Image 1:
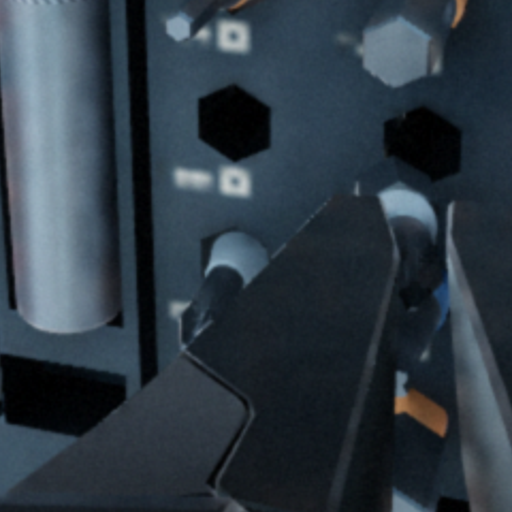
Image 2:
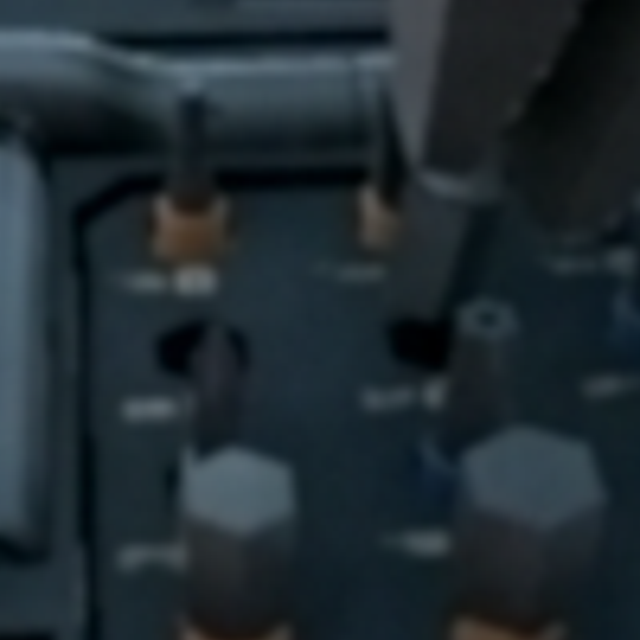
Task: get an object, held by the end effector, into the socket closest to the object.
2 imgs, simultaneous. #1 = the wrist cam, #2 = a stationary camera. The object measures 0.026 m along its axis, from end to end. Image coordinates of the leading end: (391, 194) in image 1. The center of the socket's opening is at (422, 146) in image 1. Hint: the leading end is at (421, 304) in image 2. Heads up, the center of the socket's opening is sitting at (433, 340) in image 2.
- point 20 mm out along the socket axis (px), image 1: (376, 258)
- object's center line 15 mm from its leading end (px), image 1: (403, 246)
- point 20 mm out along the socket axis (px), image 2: (454, 124)
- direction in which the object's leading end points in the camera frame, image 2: [-0.25, 0.90, 0.36]
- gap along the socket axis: 5.4 mm
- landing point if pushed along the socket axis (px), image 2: (416, 360)
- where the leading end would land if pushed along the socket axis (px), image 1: (403, 166)
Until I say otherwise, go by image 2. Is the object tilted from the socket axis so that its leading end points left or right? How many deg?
11° left
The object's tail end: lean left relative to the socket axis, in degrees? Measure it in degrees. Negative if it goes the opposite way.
-11
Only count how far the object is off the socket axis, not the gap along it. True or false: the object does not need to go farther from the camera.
False
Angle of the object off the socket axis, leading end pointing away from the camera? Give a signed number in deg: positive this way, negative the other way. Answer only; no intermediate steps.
-16
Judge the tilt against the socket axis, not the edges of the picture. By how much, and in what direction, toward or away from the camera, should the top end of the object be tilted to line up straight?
16° toward the camera
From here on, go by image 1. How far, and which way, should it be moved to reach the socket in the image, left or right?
0.9 mm right
